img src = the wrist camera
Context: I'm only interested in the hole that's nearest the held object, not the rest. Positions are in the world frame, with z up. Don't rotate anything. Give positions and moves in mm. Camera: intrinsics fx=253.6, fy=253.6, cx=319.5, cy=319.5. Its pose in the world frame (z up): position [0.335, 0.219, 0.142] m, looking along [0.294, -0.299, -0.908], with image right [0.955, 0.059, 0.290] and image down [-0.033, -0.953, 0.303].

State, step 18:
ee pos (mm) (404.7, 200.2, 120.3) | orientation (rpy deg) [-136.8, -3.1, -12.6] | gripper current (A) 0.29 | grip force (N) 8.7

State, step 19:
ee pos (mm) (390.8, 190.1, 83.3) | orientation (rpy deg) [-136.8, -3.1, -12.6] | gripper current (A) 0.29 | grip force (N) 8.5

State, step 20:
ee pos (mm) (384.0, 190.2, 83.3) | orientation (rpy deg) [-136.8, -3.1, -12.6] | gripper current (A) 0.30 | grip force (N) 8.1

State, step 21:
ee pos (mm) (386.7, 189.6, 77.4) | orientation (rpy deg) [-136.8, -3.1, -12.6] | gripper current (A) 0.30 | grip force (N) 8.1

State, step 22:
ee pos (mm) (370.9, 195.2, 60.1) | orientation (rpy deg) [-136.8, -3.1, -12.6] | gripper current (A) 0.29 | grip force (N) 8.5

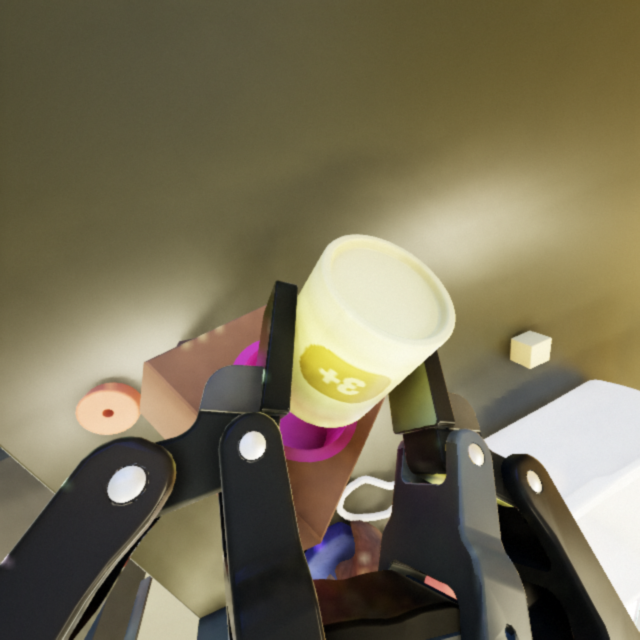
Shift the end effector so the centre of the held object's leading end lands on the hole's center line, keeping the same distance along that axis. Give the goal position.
(367.1, 196.3, 60.4)

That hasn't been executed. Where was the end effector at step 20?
(384.0, 190.2, 83.3)

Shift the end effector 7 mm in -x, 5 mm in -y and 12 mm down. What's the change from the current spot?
(-7.0, -5.0, -12.0)
